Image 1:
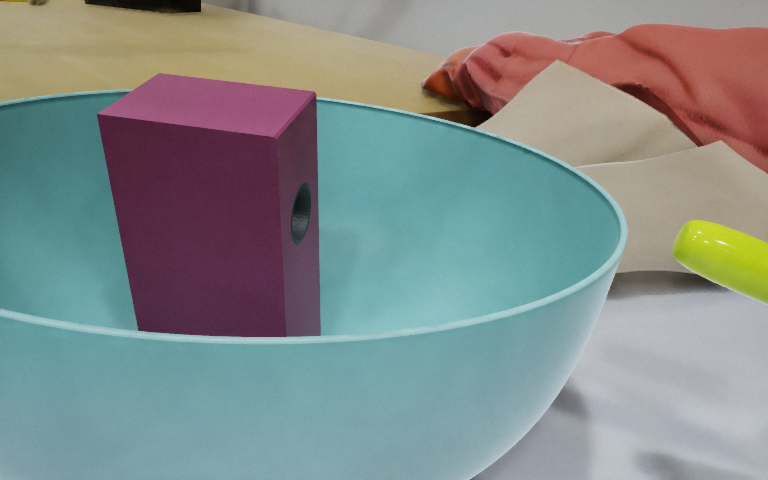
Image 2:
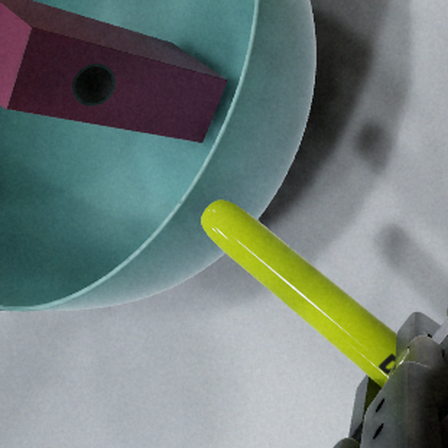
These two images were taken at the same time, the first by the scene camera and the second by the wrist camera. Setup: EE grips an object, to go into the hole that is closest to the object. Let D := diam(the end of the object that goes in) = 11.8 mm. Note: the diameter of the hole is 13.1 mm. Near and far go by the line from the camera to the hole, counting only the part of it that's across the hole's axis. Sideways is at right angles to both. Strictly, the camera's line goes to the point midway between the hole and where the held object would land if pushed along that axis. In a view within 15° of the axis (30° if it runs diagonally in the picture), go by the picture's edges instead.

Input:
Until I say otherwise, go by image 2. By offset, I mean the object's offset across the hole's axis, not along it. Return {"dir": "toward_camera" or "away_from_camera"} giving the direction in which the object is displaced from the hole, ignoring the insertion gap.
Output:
{"dir": "toward_camera"}
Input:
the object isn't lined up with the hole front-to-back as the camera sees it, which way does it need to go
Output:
back, away from the camera
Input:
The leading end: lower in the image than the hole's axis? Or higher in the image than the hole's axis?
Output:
Lower
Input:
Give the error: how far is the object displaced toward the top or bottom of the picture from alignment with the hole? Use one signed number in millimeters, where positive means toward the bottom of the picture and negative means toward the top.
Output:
+6 mm
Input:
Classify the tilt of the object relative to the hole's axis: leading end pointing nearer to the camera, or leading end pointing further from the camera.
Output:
Nearer
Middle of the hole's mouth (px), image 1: [301, 213]
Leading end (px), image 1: [679, 237]
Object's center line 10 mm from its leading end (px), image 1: [725, 256]
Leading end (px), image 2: [211, 211]
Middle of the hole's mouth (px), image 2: [94, 85]
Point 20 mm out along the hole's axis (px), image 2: [123, 109]
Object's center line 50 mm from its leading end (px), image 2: [354, 329]
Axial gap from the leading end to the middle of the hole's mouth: 85 mm
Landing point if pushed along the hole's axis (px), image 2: [65, 85]
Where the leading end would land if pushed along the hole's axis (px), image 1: [297, 183]
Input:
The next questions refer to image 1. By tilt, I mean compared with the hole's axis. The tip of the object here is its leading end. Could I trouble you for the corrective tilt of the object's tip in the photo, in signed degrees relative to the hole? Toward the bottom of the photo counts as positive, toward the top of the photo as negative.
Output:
+15°
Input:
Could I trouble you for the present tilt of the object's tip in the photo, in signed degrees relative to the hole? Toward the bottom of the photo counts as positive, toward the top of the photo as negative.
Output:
-15°
